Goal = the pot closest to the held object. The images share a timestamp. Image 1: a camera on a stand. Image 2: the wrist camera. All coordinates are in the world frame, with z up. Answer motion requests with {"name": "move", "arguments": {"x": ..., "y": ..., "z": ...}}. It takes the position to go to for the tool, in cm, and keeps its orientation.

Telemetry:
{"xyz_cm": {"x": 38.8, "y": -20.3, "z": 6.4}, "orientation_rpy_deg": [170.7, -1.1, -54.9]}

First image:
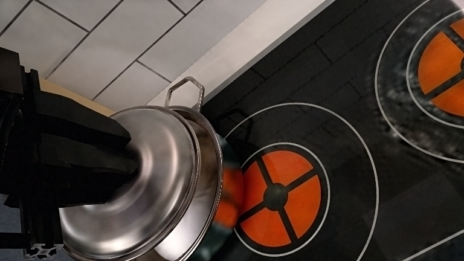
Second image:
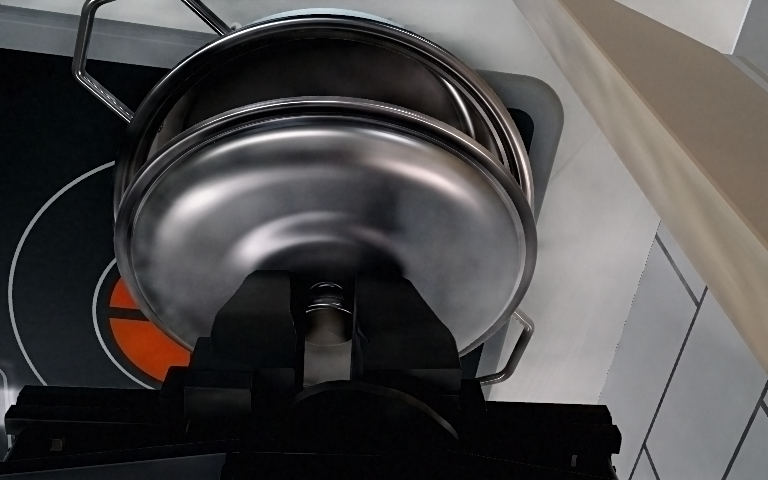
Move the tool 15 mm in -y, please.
{"name": "move", "arguments": {"x": 38.8, "y": -21.8, "z": 6.4}}

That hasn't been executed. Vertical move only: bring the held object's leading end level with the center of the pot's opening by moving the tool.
{"name": "move", "arguments": {"x": 38.8, "y": -20.3, "z": 4.5}}
